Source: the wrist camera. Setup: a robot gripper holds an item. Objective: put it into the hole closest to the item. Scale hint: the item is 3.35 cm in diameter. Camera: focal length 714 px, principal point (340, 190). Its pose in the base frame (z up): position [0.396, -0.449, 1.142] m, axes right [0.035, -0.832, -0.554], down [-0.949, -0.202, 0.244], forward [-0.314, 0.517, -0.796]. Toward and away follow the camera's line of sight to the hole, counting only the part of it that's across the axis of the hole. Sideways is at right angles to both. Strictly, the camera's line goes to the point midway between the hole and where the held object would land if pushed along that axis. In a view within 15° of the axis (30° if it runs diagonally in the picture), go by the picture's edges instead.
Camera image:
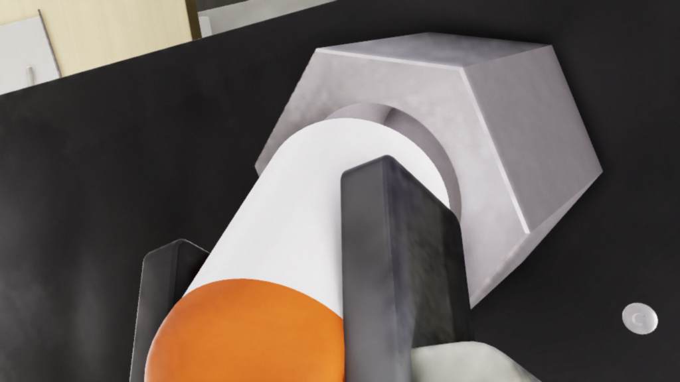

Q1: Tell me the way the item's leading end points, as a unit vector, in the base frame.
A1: [0.18, 0.31, -0.93]
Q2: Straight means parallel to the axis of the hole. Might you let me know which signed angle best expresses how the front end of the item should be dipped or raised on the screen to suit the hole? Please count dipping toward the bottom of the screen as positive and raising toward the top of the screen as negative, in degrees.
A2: +19°
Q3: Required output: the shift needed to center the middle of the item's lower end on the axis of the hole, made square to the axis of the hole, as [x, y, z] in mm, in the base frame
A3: [-0.2, 0.0, 0.0]
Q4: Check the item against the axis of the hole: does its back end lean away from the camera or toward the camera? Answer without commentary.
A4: Toward
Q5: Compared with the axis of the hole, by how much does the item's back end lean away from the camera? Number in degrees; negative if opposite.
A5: -10
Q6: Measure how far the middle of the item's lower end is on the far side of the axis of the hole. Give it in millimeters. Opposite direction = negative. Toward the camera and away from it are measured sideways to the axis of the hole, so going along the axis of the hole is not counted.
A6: 0
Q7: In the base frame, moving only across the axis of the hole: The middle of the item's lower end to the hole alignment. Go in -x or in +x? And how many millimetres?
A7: 0 mm
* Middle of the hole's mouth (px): (374, 196)
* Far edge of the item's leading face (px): (287, 242)
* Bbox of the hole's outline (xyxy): [299, 103, 461, 284]
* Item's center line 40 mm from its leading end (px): (280, 351)
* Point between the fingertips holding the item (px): (300, 231)
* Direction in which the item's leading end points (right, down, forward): [0.26, -0.46, 0.85]
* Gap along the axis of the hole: 7 mm
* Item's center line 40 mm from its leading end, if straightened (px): (194, 282)
